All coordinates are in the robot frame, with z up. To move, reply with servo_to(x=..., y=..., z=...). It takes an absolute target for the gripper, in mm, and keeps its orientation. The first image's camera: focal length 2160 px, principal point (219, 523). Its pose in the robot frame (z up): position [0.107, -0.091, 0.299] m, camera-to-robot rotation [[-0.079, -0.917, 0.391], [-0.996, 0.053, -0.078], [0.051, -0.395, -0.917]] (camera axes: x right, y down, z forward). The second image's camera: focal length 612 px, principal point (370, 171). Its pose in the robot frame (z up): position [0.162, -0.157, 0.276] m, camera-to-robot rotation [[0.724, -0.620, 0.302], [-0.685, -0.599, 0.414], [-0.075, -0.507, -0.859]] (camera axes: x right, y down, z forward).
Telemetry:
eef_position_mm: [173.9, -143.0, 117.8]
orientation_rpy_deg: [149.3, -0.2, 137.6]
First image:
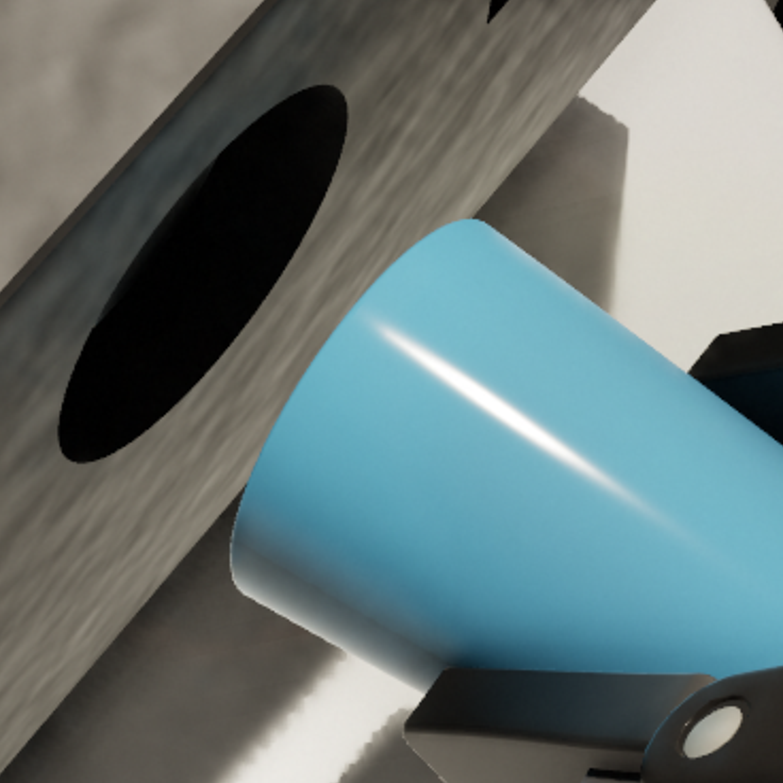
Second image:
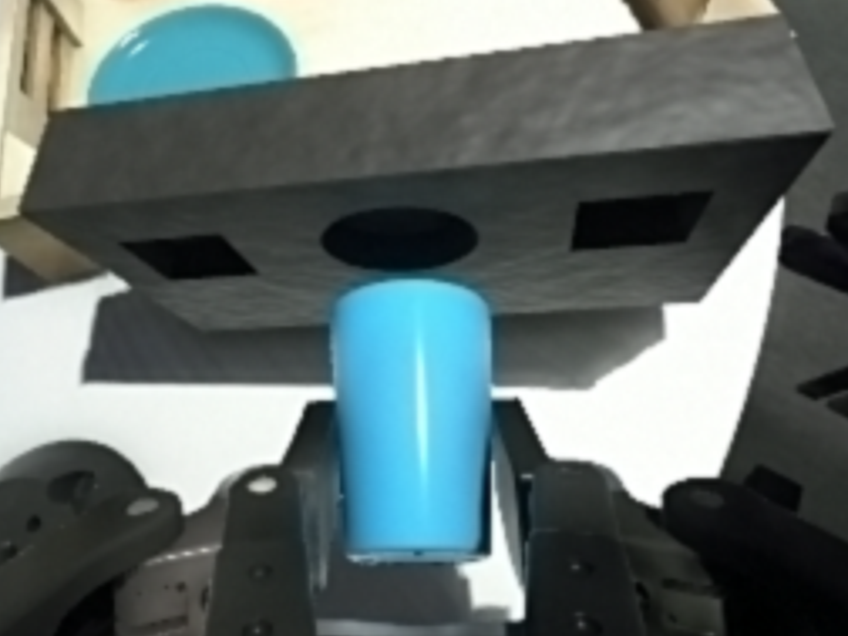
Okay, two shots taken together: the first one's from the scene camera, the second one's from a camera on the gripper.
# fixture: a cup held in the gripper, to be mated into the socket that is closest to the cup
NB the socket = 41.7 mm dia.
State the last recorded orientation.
[149.3, -0.2, 137.6]
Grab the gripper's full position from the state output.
[173.9, -143.0, 117.8]
